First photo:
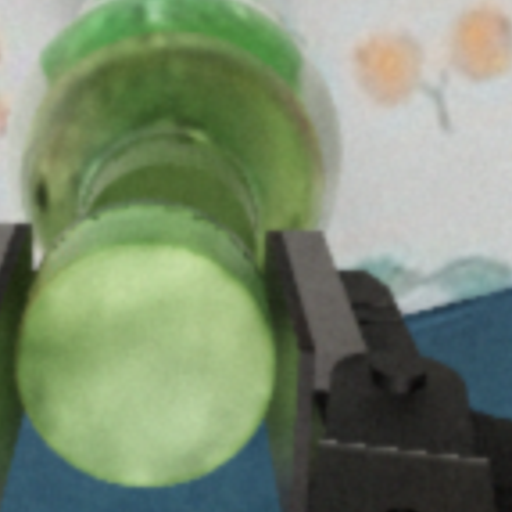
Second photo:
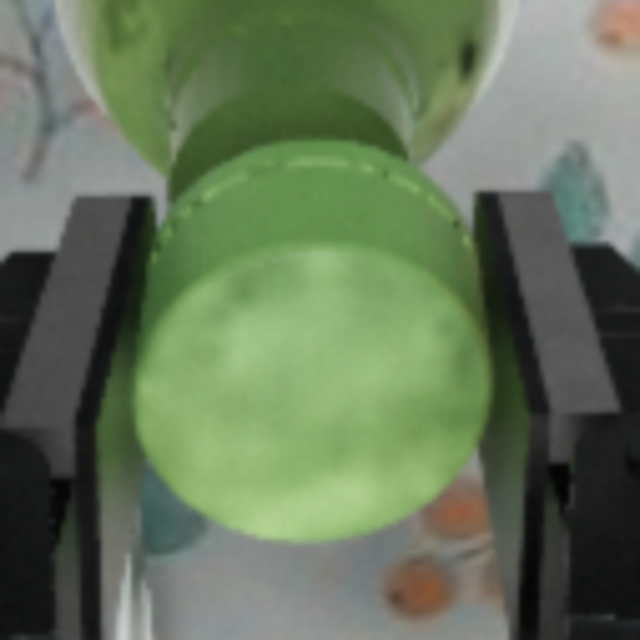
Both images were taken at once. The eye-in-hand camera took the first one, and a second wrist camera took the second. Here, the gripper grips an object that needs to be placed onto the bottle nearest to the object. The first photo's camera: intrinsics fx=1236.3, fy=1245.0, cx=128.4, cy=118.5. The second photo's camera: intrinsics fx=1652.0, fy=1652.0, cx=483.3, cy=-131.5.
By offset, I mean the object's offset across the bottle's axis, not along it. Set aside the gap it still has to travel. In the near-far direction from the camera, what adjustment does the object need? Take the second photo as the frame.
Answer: Move it farther from the camera.

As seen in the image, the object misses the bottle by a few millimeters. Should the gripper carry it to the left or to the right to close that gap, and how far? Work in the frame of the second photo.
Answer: To the left, 1.9 mm
